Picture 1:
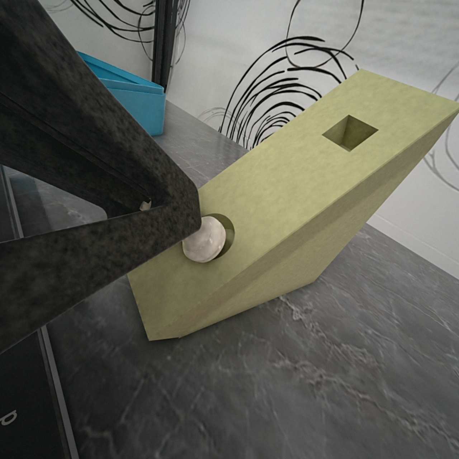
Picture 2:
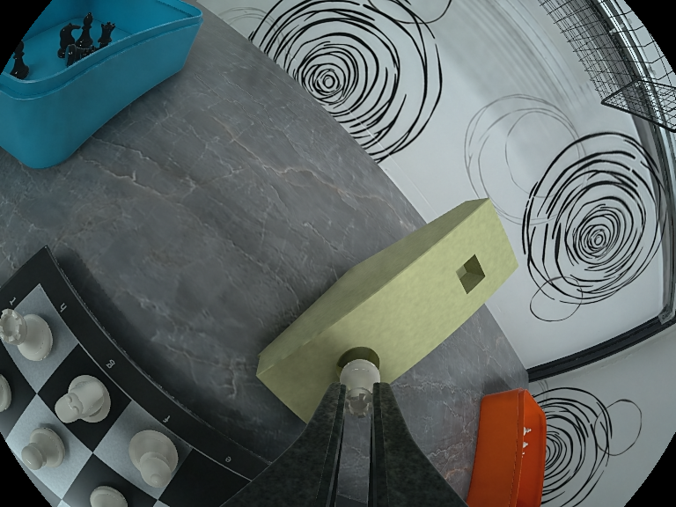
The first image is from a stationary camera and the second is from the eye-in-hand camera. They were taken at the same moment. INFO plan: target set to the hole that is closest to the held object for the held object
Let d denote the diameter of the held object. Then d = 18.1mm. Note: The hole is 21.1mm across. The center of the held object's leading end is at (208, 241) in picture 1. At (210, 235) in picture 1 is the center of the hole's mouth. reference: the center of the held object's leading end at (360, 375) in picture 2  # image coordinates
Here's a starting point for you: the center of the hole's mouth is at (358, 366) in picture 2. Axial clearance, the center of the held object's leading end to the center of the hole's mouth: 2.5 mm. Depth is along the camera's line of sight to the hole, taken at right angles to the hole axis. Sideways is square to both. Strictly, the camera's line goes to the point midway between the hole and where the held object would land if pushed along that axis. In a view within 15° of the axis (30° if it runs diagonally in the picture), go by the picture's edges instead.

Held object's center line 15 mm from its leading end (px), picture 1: (181, 224)
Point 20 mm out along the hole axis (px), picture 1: (187, 213)
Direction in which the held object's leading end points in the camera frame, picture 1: [0.54, 0.44, 0.72]
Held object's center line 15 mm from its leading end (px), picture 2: (359, 391)
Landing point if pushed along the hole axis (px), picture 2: (358, 373)
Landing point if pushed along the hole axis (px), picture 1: (210, 244)
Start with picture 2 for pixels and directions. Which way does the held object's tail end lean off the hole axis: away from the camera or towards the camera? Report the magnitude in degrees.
11° towards
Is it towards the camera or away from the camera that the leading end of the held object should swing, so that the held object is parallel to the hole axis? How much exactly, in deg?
11° towards
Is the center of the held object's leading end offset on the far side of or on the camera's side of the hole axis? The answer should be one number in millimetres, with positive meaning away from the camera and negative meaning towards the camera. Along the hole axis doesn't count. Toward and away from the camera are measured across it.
4
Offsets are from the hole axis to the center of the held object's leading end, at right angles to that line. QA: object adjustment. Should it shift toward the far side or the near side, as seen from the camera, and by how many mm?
Near side, 4 mm
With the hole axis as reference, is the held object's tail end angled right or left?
Left
